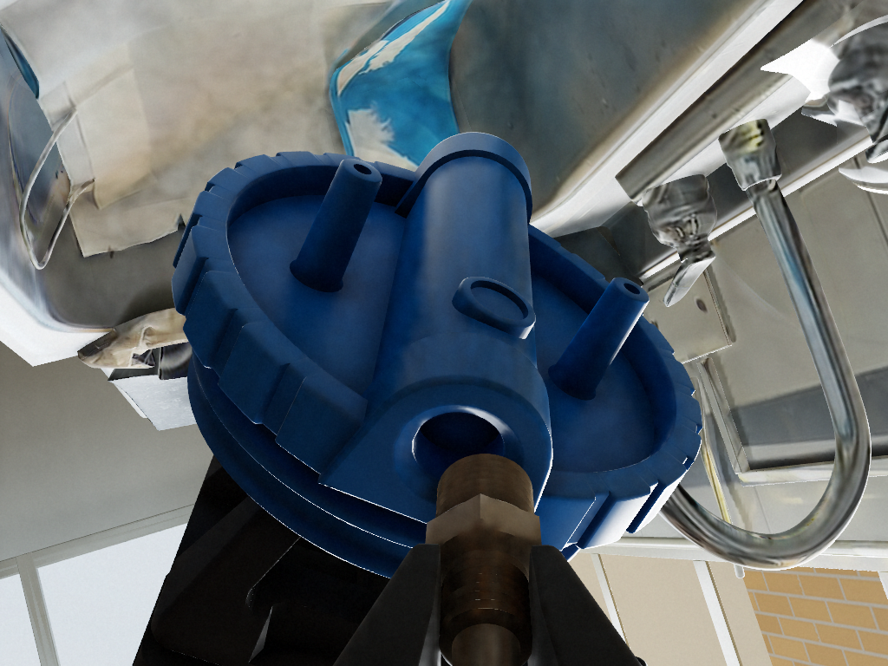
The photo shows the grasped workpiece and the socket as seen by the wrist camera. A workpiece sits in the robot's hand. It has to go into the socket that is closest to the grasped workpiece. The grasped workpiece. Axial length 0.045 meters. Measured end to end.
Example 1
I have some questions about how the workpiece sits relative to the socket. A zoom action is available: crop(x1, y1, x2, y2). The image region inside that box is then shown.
crop(300, 296, 670, 666)
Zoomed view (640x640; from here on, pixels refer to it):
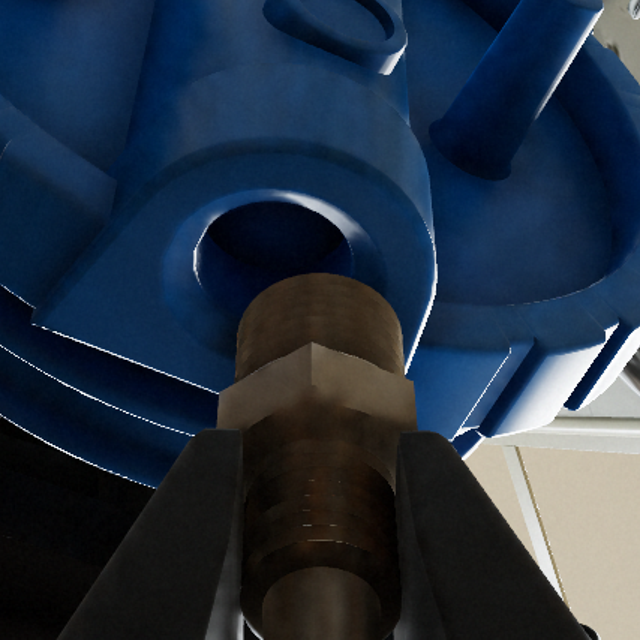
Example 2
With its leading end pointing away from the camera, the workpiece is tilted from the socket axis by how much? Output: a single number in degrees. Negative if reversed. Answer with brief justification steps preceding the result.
If it were straight, the workpiece would be seen about 40° from end-on
It's seen about 37° from end-on
Its tail end leans 40 - 37 = 3° nearer to the camera, so its leading end points further from the camera
So: 3
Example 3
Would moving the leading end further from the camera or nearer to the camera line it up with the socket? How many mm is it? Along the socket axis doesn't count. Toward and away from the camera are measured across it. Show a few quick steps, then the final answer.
Leading end at (319, 335), socket at (272, 280)
Gap along the axis ≈ 7.2 mm
Pushed straight in, it lands at (320, 280)
Its miss has a component of 1.6 px nearer to the camera
Scale that way ≈ 9.31 px/mm
Offset = 1.6 / 9.31 = 0.2 mm
So: Further, 0.2 mm
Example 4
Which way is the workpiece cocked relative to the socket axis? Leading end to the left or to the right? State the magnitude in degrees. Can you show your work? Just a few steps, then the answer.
Leading end at (319, 335)
30 mm back along its center line: (321, 619)
If it were straight, that would be at (315, 633)
The difference has a component of 5.5 px to the right
At about 15.34 px/mm, that's 5.5 / 15.34 = 0.4 mm
Its tail end leans asin(0.4 / 30) = 1° that way, so its leading end points to the left
So: Left, 1 deg
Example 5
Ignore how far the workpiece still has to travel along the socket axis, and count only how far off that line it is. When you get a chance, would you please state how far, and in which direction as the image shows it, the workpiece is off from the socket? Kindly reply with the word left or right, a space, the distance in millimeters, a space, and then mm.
right 4.1 mm
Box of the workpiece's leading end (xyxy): [237, 268, 401, 400]
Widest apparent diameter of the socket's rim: 202 px
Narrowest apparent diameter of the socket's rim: 160 px
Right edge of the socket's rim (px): (373, 284)
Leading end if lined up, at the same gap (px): (269, 335)
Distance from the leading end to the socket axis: 4.1 mm
